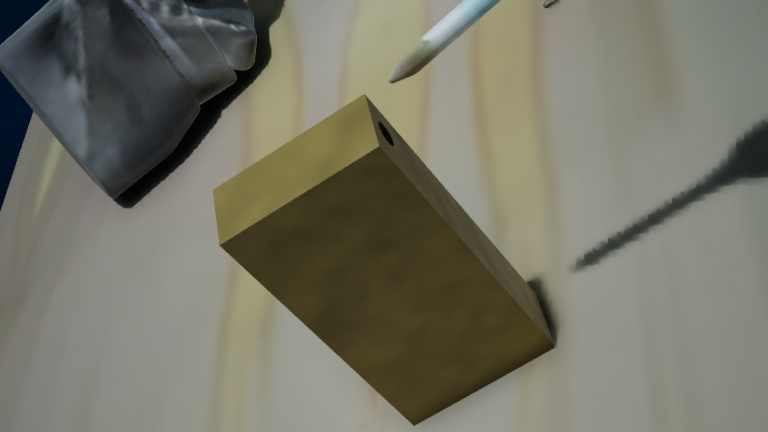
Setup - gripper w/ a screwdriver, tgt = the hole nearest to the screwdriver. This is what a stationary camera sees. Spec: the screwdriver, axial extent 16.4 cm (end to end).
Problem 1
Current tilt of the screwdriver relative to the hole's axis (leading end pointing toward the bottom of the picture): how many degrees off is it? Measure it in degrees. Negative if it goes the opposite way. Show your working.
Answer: Leading end at (389, 81)
20 mm back along its center line: (453, 23)
If it were straight, that would be at (462, 35)
The difference has a component of 14.6 px toward the top of the picture
At about 4.42 px/mm, that's 14.6 / 4.42 = 3.3 mm
Its back end leans asin(3.3 / 20) = 9° that way, so its leading end points toward the bottom of the picture
Answer: 9

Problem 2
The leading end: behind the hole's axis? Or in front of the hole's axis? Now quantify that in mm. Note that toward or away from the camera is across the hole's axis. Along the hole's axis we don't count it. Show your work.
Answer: Leading end at (389, 81), hole at (385, 133)
Gap along the axis ≈ 7.8 mm
Pushed straight in, it lands at (361, 99)
Its miss has a component of 2.2 px toward the viewer
Scale that way ≈ 0.92 px/mm
Offset = 2.2 / 0.92 = 2.4 mm
Answer: 2.4 mm in front

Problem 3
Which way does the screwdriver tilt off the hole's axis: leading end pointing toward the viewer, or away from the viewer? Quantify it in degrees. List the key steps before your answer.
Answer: Leading end at (389, 81)
20 mm back along its center line: (453, 23)
If it were straight, that would be at (462, 35)
The difference has a component of 0.5 px toward the viewer
At about 0.59 px/mm, that's 0.5 / 0.59 = 0.8 mm
Its back end leans asin(0.8 / 20) = 2° that way, so its leading end points away from the viewer
Answer: 2 deg away
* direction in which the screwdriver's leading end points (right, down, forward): [-0.72, 0.63, 0.30]
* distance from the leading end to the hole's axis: 10.1 mm
